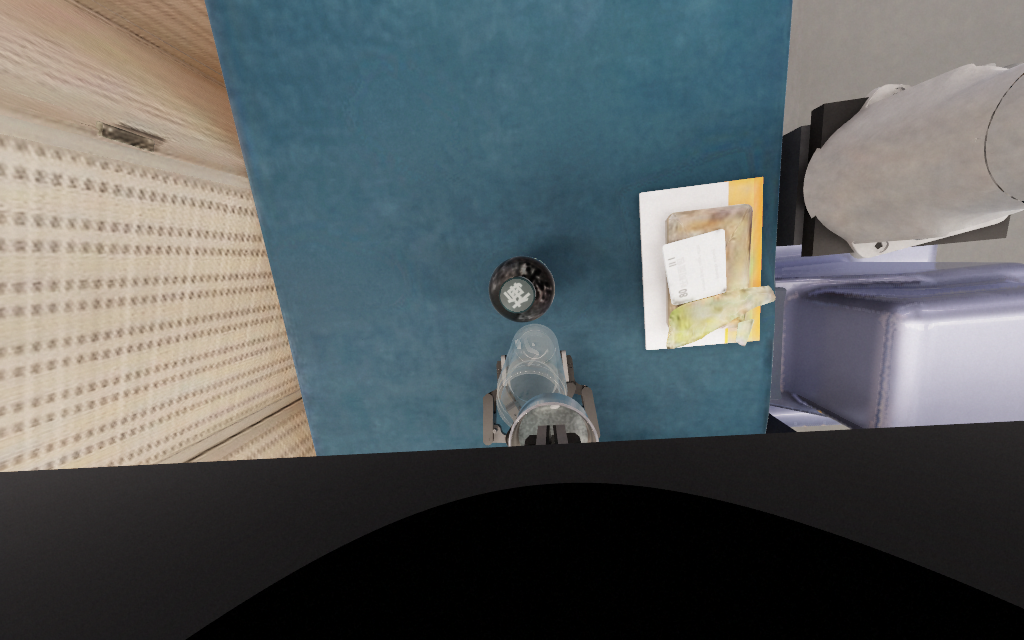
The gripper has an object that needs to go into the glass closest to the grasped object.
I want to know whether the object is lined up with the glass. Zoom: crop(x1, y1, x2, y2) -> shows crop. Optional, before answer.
crop(480, 320, 670, 510)
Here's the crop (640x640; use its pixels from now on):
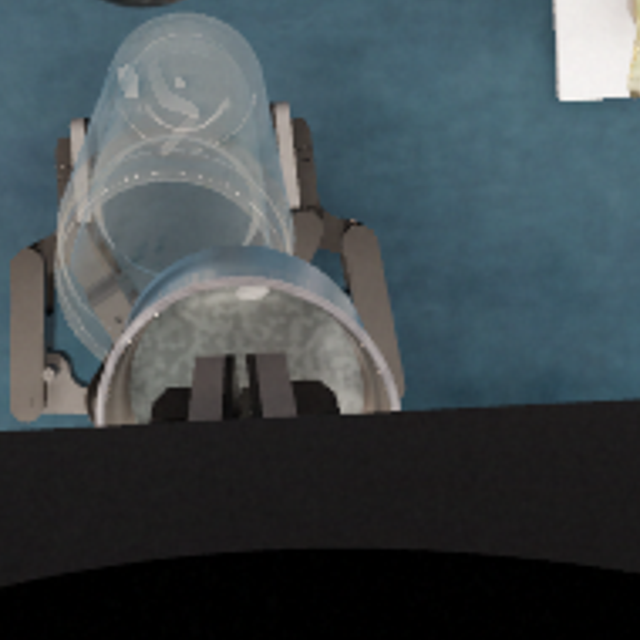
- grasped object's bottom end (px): (243, 367)
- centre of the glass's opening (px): (171, 279)
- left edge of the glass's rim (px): (68, 274)
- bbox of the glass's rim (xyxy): [70, 182, 274, 372]
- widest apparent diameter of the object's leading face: 257 px
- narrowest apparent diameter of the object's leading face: 241 px
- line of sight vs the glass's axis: 26.5°
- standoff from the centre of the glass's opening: 70.6 mm
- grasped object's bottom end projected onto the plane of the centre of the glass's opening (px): (235, 216)
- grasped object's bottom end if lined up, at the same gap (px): (157, 447)
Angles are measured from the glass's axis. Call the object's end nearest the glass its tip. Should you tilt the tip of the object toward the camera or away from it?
toward
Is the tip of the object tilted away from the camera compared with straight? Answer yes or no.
yes
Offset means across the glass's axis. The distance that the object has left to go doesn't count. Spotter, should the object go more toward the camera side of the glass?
No
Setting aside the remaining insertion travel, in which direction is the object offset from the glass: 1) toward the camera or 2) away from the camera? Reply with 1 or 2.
1
